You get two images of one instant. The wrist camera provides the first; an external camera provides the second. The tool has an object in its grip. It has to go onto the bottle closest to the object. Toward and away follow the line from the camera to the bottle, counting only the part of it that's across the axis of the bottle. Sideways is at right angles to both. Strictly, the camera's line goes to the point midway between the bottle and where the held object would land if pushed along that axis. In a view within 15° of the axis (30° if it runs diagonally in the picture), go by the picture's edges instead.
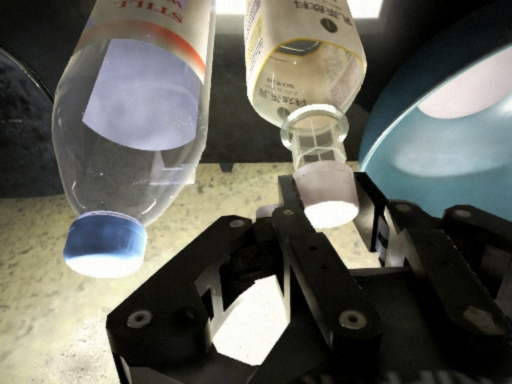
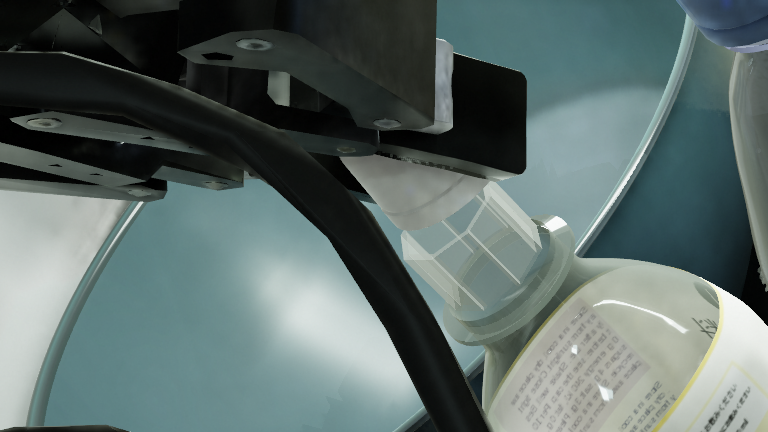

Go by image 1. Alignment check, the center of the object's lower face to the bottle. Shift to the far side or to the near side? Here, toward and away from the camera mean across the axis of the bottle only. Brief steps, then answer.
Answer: Image 1: leading end at [321, 178], bottle at [319, 163]
Image 2: leading end at [450, 179], bottle at [444, 216]
Let g be the gap along the axis, d the offset away from image 1's camera, and s the offset to the right in image 1
s ≈ -0.4 mm
In image 1 it looks 6.8 mm out along the axis: 0.79 g + 0.62 d = 6.8
In image 2 it looks 6.0 mm across the axis (right is positive): 0.66 d - 0.75 s = 6.0
Solving: g = 1.8 mm, d = 8.6 mm
Answer: Near side

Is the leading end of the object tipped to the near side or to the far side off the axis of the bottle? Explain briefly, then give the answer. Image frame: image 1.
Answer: If it were straight, the object would be seen about 54° from end-on
It's seen about 58° from end-on
Its tail end leans 58 - 54 = 4° to the far side, so its leading end points to the near side
Answer: Near side

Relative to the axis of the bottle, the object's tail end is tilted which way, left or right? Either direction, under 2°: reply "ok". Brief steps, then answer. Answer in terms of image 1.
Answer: Leading end at [321, 178]
10 mm back along its center line: [324, 196]
If it were straight, that would be at [324, 195]
The difference has a component of 0.3 px left
At about 2.23 px/mm, that's 0.3 / 2.23 = 0.1 mm
Its tail end leans asin(0.1 / 10) = 1° that way, so its leading end points right
Answer: ok
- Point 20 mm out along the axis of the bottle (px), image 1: [326, 200]
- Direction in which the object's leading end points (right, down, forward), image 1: [-0.04, -0.86, 0.51]
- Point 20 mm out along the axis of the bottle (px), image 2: [380, 150]
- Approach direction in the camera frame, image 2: [0.64, 0.64, 0.43]
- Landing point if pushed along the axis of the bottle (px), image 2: [456, 185]
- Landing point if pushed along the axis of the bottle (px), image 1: [321, 175]

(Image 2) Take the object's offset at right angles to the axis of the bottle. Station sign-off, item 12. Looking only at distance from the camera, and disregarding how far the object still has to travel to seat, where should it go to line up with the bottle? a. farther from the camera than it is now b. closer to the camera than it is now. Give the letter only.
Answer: b

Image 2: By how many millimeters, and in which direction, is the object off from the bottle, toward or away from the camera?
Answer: 6.3 mm away from the camera
